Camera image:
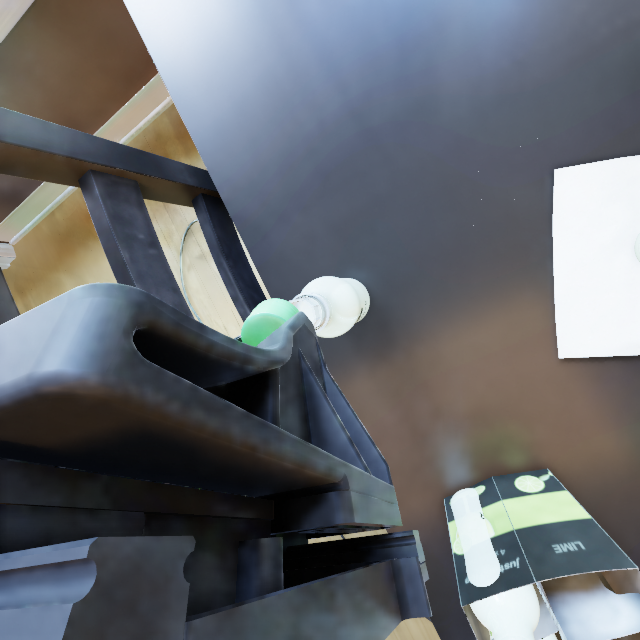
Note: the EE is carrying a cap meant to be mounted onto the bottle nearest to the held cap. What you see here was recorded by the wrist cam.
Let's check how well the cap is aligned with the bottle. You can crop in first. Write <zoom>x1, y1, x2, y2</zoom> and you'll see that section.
<zoom>230, 270, 330, 370</zoom>
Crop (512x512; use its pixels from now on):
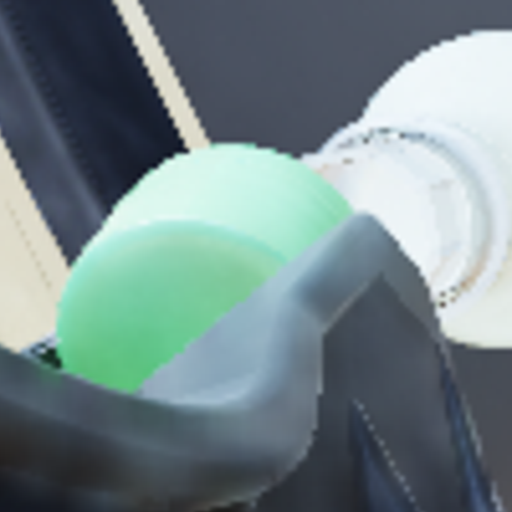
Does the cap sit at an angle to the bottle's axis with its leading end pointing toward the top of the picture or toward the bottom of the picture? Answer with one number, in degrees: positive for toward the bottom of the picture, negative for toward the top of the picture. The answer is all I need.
-18
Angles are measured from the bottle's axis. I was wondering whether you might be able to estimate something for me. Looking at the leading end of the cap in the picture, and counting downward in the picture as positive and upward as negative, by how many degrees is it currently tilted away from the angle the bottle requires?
-18°
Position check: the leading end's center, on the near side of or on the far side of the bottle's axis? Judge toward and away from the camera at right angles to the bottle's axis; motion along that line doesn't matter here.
far side
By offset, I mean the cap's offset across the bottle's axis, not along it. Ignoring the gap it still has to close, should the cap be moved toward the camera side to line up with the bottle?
Yes
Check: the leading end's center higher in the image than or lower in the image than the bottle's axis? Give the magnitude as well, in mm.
lower, 0.3 mm
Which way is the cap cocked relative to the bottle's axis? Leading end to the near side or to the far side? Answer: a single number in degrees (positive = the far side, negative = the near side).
2
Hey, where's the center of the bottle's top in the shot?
(354, 236)
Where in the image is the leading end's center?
(245, 273)
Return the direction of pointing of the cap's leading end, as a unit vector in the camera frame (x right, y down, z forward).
[0.13, -0.40, 0.91]
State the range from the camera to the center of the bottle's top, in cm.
16.9 cm
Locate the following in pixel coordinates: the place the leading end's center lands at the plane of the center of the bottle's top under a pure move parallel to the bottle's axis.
(336, 244)
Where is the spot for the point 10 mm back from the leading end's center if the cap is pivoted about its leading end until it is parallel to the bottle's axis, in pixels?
(199, 288)
